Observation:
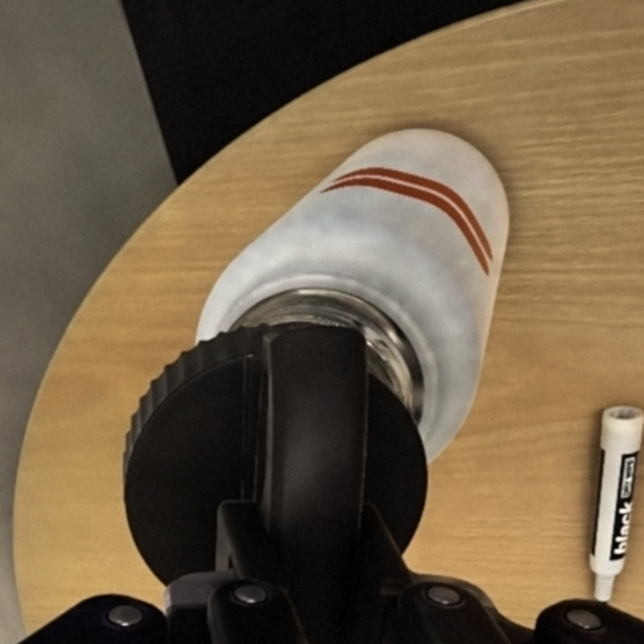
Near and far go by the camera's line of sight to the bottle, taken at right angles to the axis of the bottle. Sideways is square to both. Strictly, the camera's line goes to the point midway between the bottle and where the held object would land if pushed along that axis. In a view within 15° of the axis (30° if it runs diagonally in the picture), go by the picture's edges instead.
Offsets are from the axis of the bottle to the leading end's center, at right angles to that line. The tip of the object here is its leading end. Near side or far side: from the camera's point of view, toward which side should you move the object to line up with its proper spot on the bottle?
Far side
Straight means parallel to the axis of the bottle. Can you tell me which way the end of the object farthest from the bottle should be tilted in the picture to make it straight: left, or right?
Left
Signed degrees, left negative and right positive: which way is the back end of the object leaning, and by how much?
+18°
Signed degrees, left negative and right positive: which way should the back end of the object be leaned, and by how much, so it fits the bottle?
-18°
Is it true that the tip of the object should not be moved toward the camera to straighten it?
No
